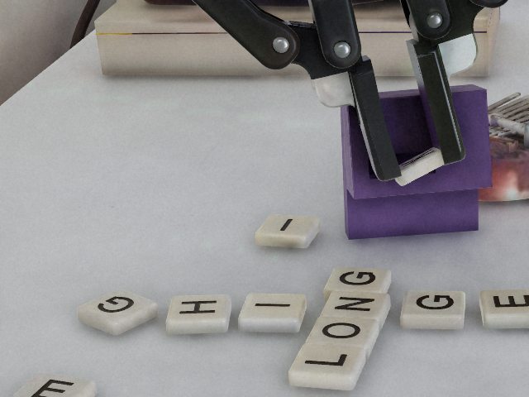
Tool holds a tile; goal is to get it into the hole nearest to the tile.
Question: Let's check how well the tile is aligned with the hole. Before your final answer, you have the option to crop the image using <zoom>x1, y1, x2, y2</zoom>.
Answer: <zoom>320, 60, 480, 220</zoom>
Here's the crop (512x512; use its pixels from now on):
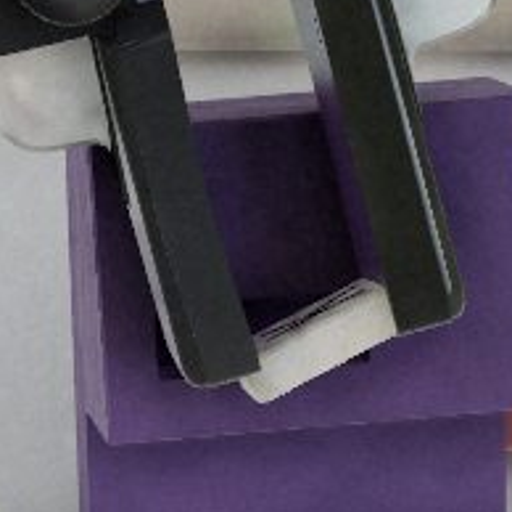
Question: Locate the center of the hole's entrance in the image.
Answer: (262, 335)
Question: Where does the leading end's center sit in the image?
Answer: (316, 327)
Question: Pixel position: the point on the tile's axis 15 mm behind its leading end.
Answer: (330, 336)
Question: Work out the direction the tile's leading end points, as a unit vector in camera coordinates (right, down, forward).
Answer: [0.00, -0.09, 1.00]
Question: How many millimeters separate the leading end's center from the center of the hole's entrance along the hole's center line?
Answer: Hard to tell from nearly end-on: probably 0 to 16 mm. A look from the side would help.
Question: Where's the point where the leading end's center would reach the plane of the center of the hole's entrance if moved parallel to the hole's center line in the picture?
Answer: (312, 324)
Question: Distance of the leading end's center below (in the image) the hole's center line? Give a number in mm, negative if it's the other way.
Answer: -1.1
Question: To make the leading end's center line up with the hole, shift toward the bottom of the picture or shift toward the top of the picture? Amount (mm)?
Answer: Down, 1.1 mm
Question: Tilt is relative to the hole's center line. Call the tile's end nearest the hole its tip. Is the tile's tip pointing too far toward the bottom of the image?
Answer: Yes
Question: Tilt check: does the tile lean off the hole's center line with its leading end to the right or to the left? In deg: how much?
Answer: Right, 2°
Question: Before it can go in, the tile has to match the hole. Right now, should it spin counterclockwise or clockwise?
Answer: clockwise
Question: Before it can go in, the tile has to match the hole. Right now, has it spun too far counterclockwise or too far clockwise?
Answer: counterclockwise
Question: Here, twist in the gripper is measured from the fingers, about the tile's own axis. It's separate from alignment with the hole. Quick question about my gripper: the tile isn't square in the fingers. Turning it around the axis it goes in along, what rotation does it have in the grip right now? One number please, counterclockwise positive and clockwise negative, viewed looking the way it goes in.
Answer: 12°
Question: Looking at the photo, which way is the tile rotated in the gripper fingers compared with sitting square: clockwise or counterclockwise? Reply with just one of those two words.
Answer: counterclockwise
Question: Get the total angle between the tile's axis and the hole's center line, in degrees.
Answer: 4°
